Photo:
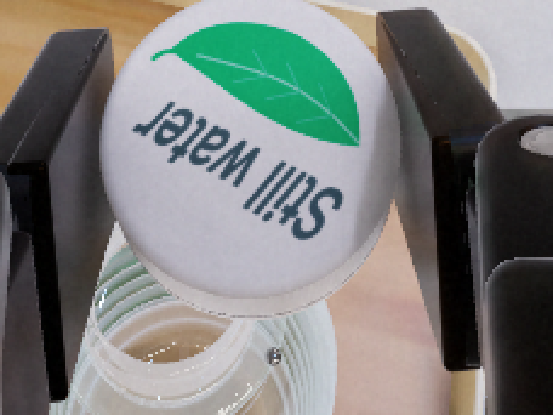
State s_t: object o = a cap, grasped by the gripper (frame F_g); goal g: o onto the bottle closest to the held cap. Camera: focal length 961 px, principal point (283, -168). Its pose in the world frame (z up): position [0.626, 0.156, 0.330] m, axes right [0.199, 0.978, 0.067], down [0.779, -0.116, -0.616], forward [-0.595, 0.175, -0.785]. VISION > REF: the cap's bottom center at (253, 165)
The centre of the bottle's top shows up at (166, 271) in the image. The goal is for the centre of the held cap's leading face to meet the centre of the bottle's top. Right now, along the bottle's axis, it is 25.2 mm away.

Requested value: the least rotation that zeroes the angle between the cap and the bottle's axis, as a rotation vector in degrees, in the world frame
[-5, -5, 0]
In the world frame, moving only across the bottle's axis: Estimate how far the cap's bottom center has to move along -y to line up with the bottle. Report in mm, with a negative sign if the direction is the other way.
+11.5
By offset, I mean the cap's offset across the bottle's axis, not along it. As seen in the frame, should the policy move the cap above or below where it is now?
Below
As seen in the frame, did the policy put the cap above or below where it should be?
Above
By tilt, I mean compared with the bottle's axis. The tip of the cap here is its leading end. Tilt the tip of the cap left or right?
Left
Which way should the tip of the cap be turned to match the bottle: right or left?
Left
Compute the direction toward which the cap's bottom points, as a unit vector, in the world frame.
[-0.09, 0.09, -0.99]
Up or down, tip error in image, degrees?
Up 6°
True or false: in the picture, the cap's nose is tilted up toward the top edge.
True
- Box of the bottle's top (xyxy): [69, 175, 261, 379]
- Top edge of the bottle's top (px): (172, 175)
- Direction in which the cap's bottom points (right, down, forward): [0.00, 0.53, 0.85]
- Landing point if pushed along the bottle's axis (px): (246, 228)
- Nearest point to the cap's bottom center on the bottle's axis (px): (159, 214)
